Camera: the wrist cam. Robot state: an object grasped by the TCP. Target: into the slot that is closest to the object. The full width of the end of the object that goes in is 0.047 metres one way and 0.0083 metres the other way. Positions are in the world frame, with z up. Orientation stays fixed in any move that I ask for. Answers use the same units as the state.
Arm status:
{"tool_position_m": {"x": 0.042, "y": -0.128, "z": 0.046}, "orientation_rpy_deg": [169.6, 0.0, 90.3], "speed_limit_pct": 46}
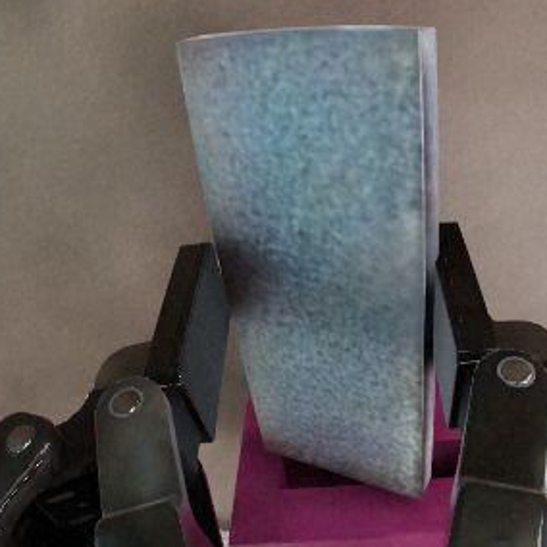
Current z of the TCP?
0.046

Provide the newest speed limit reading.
46%
